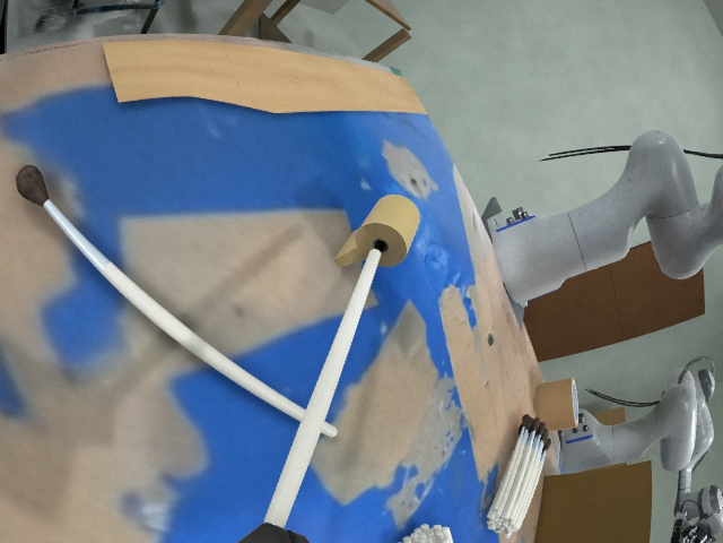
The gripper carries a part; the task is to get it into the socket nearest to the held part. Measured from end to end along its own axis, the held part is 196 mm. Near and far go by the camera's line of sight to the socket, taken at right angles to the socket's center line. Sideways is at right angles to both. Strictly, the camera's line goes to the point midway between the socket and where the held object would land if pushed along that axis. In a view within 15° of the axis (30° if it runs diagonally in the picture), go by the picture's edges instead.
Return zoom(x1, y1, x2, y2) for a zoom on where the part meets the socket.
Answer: zoom(330, 200, 450, 320)
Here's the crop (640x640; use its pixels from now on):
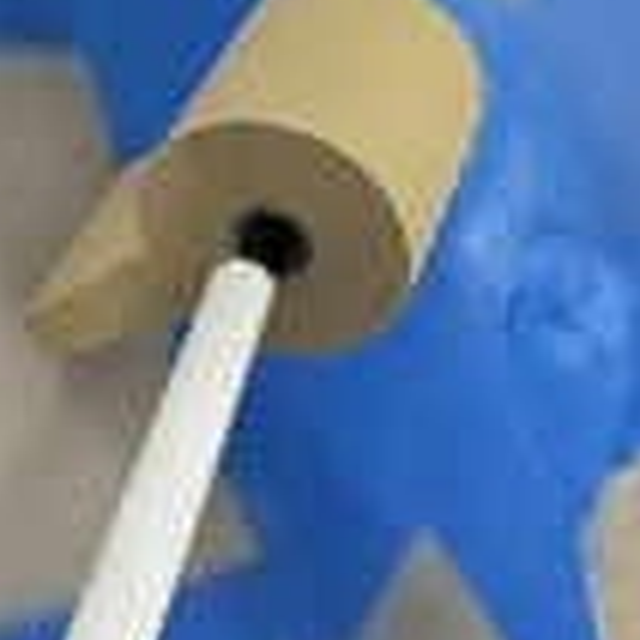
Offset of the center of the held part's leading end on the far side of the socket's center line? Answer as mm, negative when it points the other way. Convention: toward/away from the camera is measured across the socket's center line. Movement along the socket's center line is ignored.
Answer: -1.9
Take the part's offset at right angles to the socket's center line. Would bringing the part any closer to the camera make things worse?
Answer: Yes
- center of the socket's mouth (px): (271, 243)
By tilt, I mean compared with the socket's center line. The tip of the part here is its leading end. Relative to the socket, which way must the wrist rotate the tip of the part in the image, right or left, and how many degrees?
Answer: Right, 5 degrees
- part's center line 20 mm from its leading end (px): (201, 396)
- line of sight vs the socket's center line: 40°
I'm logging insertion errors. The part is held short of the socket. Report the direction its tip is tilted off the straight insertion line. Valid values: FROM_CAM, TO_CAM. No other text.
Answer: FROM_CAM
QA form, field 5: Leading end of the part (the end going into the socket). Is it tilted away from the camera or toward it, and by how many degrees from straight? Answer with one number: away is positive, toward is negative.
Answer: 7°
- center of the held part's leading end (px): (244, 280)
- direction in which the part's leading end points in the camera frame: [0.23, -0.59, 0.78]
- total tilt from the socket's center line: 8°
